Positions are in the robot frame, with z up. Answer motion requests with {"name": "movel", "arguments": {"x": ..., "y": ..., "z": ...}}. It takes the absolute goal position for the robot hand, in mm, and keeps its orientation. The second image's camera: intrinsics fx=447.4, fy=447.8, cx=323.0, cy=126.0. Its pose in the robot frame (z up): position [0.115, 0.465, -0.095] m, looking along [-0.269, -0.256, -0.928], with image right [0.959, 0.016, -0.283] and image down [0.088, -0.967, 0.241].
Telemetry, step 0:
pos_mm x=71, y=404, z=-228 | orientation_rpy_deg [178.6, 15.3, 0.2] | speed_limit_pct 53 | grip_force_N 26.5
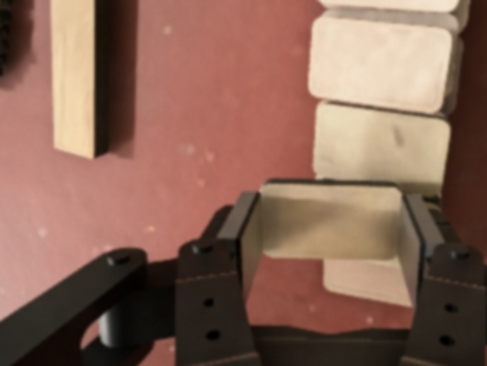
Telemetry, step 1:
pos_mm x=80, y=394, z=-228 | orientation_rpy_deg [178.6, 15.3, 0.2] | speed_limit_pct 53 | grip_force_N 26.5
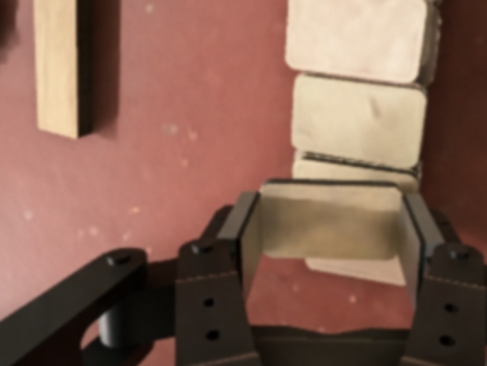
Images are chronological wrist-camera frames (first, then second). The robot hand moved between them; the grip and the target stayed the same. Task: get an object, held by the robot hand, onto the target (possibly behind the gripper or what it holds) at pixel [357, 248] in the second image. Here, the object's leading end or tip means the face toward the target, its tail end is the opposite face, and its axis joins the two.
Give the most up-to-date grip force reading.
26.5 N

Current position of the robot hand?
x=80, y=394, z=-228

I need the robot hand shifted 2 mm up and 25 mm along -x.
{"name": "movel", "arguments": {"x": 55, "y": 394, "z": -226}}
